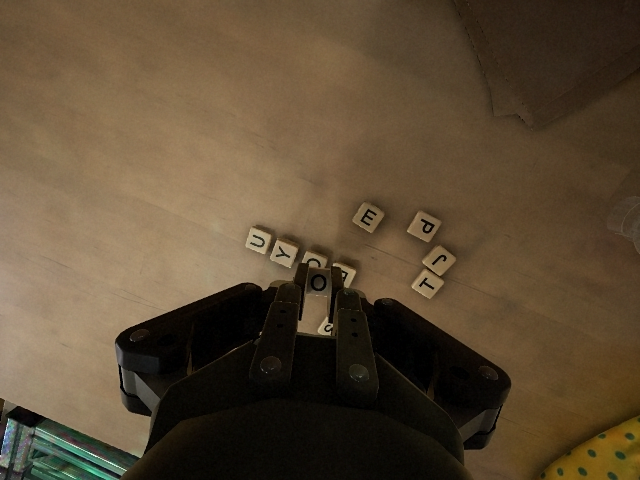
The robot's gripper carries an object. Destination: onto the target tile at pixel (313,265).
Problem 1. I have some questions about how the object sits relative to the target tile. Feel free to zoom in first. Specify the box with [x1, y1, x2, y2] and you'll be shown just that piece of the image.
[270, 230, 370, 330]
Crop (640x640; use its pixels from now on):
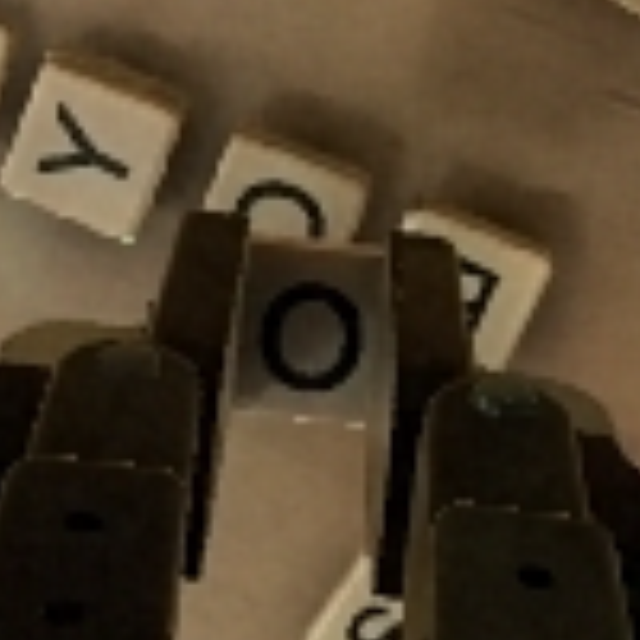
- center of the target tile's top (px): x=276, y=224
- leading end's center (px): x=311, y=324
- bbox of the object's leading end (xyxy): [215, 229, 408, 419]
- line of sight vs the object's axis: 15 degrees
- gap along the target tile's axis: 31 mm
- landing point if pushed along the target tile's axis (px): x=339, y=225

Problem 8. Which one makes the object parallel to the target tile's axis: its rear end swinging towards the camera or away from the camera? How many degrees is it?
away, 9 degrees

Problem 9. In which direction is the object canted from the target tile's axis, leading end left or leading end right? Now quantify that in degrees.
left, 1 degree

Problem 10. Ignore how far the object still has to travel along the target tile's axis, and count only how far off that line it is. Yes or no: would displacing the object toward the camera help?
No

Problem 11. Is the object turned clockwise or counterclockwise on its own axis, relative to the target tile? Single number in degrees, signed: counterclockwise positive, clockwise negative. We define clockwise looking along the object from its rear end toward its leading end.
16

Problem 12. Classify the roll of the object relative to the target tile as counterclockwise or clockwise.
counterclockwise
